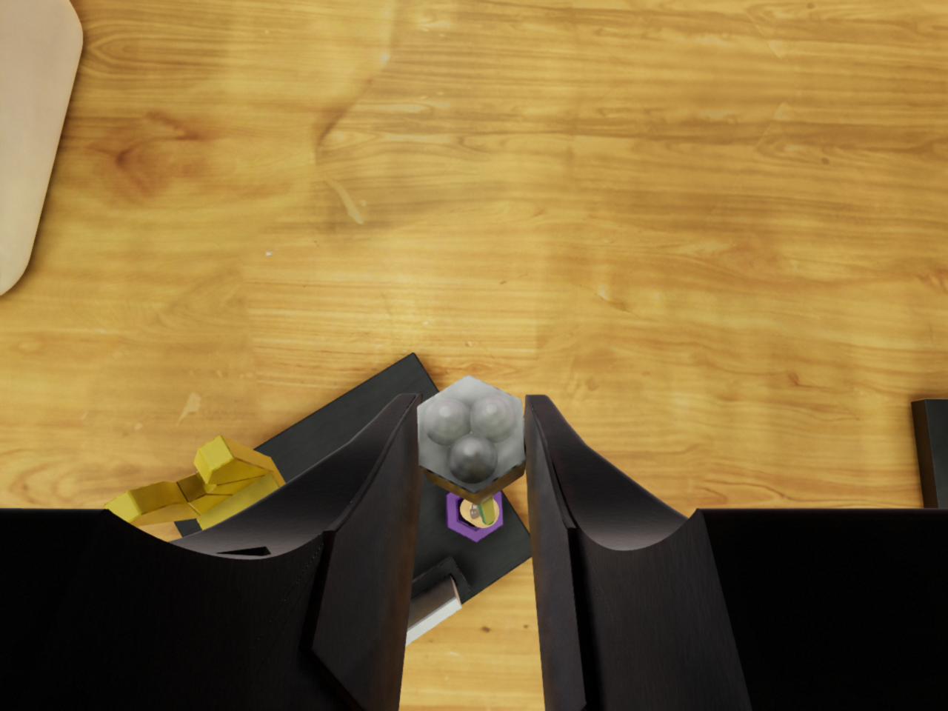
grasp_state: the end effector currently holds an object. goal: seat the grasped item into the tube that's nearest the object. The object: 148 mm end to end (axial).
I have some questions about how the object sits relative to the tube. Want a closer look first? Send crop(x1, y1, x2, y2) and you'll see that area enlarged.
crop(430, 490, 530, 590)
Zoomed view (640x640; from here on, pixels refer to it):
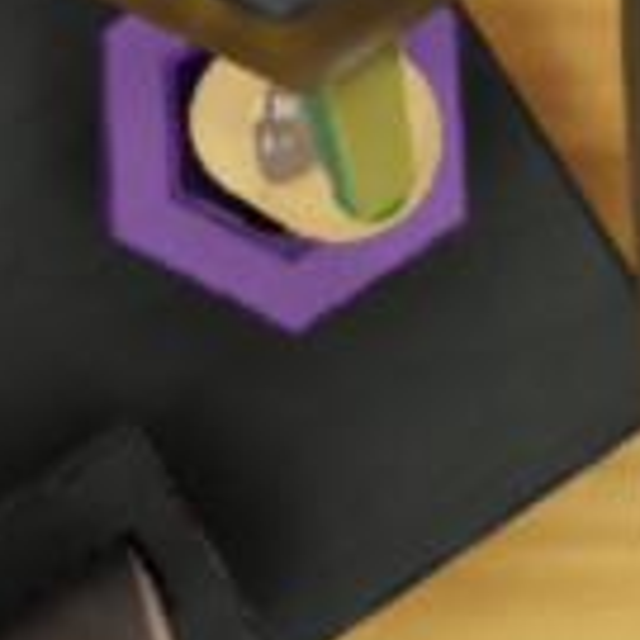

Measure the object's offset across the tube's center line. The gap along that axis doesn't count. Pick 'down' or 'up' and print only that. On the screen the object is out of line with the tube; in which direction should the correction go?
up

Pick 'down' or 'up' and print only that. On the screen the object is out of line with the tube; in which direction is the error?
down

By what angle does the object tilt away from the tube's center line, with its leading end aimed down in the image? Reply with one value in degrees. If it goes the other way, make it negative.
7.6

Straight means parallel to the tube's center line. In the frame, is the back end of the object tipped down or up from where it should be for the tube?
up

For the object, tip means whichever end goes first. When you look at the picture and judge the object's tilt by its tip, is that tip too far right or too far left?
The tip is too far right.

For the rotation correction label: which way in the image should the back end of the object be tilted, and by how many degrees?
Right, 5.9°
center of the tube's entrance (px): [339, 135]
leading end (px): [372, 186]
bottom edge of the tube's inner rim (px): [339, 224]
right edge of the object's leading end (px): [409, 186]
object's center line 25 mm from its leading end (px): [361, 133]
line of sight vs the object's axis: 6.3 degrees
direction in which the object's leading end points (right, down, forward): [0.04, 0.33, 0.94]
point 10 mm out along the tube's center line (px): [351, 138]

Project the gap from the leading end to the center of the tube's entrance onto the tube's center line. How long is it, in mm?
Unclear when looking along the axis: roughly 0 to 30 mm. A look from the side would help.
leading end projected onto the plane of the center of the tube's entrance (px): [344, 177]
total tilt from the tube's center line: 9.6 degrees
